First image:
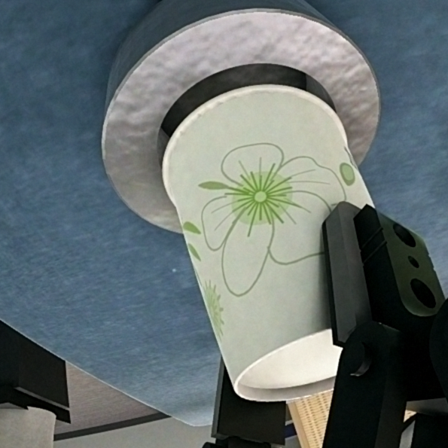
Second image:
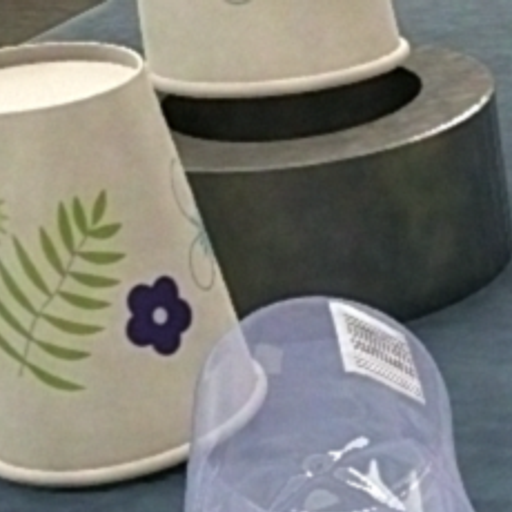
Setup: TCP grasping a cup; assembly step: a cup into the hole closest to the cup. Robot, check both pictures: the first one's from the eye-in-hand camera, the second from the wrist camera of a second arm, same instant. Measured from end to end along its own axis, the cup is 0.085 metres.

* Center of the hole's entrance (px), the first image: [249, 147]
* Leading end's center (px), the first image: [256, 168]
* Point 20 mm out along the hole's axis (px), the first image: [262, 179]
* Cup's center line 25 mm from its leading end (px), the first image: [272, 211]
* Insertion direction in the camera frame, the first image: [-0.29, -0.85, 0.45]
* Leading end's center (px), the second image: [273, 68]
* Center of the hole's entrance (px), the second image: [286, 97]
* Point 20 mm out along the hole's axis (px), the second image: [271, 24]
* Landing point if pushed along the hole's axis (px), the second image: [280, 101]
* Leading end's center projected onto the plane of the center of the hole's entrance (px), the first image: [251, 154]

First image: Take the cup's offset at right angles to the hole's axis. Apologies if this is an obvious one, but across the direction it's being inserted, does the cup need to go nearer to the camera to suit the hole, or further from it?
nearer

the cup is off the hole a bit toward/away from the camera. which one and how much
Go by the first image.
away, 4 mm

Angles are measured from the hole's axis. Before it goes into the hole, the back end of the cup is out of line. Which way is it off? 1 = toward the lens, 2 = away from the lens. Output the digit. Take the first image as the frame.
1

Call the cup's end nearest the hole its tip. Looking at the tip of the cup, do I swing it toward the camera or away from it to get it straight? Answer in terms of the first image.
Toward
